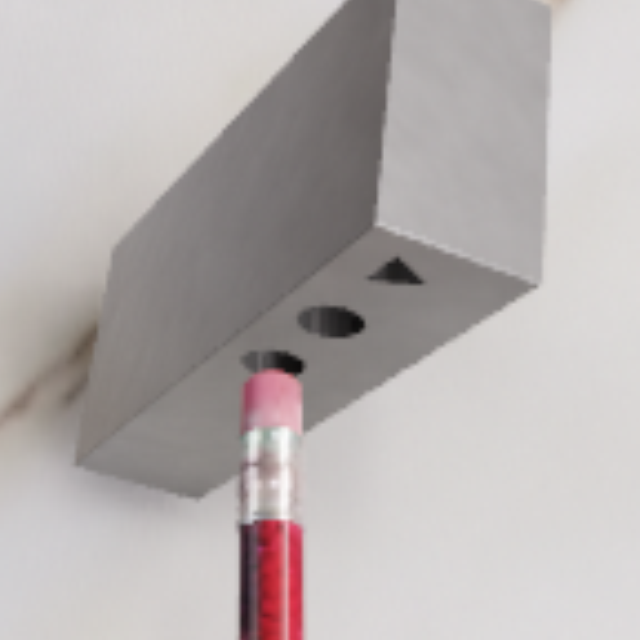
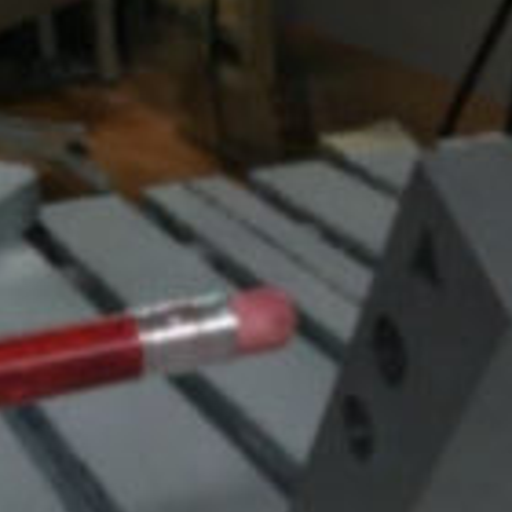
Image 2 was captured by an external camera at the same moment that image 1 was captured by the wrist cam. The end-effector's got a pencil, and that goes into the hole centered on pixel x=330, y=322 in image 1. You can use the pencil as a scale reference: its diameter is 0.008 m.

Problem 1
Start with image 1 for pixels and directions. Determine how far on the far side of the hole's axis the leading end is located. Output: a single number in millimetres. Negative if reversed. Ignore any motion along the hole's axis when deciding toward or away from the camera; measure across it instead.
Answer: -3.7
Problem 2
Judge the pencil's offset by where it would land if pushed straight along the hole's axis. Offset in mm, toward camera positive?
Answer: 3.7 mm
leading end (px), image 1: [271, 381]
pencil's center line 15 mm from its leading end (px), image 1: [271, 496]
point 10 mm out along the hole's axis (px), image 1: [323, 393]
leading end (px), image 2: [283, 316]
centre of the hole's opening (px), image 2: [388, 351]
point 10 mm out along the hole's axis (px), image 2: [311, 367]
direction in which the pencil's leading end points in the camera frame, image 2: [0.84, -0.21, 0.50]
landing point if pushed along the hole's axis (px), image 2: [365, 301]
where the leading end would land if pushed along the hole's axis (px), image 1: [281, 302]
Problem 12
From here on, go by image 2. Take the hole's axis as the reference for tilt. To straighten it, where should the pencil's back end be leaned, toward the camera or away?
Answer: It should be leaned away from the camera.
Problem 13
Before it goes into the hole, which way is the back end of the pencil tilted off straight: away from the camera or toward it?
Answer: The back end is tilted 7° toward the camera.
